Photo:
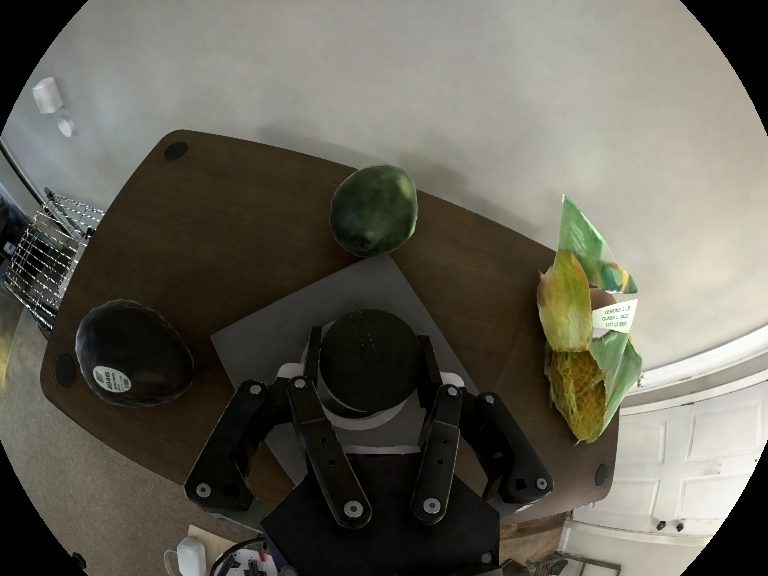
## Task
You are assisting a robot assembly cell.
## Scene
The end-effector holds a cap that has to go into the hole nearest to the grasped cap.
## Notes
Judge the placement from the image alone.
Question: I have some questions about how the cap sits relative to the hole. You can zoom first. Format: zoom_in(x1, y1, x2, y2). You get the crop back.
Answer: zoom_in(280, 270, 460, 450)
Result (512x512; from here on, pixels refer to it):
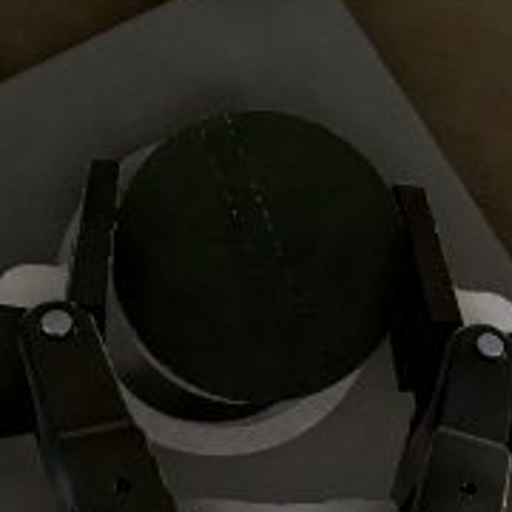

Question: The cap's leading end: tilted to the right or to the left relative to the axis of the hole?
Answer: Right

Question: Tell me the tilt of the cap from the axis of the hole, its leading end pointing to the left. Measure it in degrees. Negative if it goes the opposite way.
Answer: -5

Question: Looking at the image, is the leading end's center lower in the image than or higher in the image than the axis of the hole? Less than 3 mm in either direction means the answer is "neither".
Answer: Higher

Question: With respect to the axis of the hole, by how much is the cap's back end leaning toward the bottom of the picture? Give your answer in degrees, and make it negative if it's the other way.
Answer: -3

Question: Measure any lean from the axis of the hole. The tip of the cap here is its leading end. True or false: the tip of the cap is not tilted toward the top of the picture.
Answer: True

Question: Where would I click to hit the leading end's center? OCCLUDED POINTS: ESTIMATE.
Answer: (247, 270)

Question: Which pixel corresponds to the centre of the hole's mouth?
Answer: (222, 292)

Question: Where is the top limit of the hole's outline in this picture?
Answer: (225, 159)

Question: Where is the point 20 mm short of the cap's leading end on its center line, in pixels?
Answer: (262, 253)

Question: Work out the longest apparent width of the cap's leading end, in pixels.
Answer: 266 px

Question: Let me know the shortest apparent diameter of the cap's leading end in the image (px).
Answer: 256 px

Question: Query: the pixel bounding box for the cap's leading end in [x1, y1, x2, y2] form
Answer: [113, 144, 376, 403]

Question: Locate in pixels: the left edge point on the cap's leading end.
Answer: (112, 264)

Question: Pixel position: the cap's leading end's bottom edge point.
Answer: (247, 404)

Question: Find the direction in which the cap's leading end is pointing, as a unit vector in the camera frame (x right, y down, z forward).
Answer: [-0.19, 0.42, 0.89]

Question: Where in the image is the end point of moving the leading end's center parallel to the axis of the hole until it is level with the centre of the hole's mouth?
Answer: (241, 273)

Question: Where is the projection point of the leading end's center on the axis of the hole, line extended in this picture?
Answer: (227, 289)
